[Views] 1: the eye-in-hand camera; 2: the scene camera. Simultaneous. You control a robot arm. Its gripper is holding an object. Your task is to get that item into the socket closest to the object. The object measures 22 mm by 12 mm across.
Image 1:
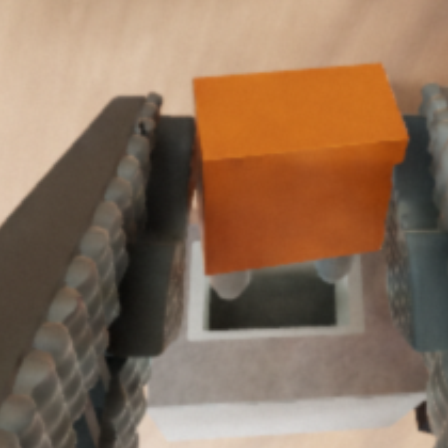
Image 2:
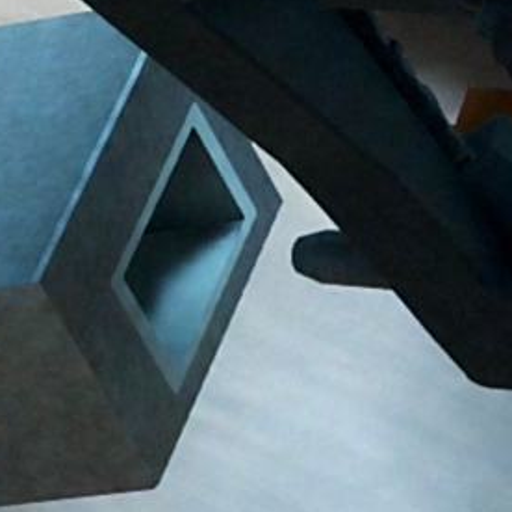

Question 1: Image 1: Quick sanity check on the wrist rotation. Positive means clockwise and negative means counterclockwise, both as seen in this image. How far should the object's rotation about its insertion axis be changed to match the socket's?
8°
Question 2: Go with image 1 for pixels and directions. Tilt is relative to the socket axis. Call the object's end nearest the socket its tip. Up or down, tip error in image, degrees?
Down 15°
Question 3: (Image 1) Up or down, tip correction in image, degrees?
Up 15°
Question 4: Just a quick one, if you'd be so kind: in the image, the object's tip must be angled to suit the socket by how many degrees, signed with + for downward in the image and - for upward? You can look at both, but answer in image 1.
-15°
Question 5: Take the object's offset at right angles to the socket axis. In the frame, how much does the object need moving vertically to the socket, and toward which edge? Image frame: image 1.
3.7 mm, toward the top edge
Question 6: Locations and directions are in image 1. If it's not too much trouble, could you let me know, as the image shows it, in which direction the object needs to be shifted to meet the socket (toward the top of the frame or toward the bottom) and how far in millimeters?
Toward the top of the frame, 3.7 mm
